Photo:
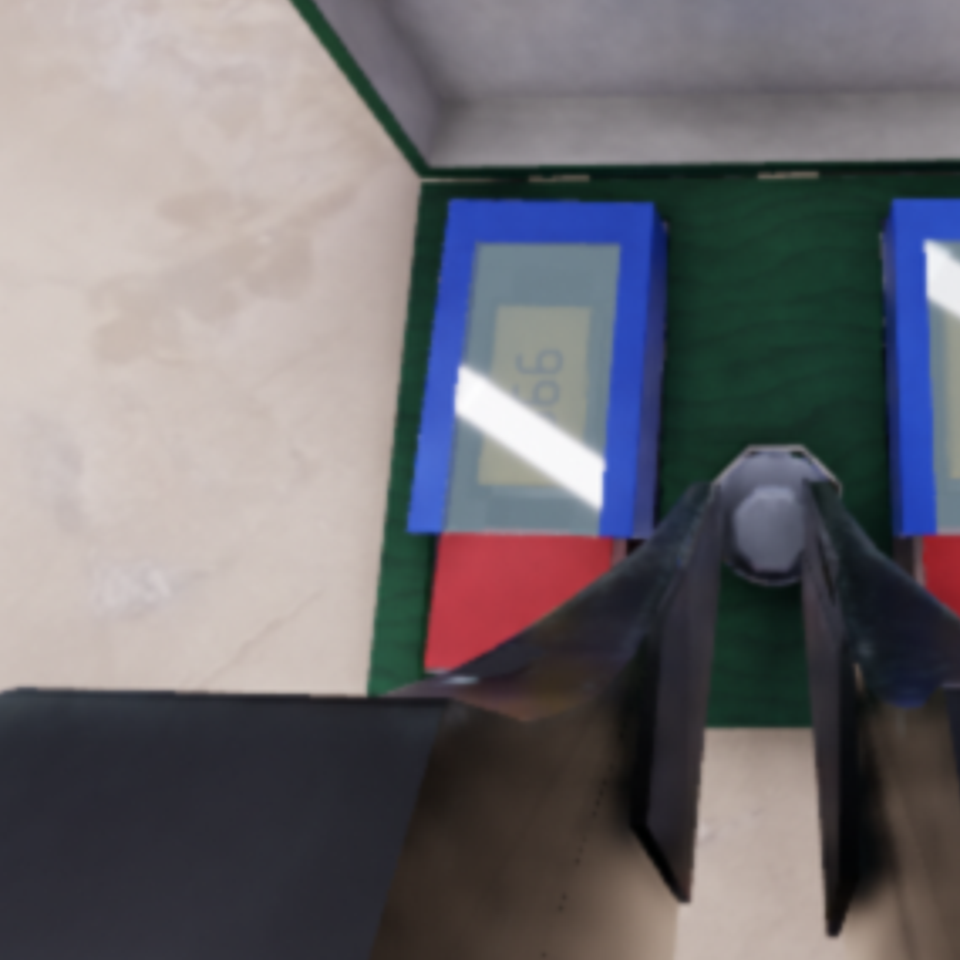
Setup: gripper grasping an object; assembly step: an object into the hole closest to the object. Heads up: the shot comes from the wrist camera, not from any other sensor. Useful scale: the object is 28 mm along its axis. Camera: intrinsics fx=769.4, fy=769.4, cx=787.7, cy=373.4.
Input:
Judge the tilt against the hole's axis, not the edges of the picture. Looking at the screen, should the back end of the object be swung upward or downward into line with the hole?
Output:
upward
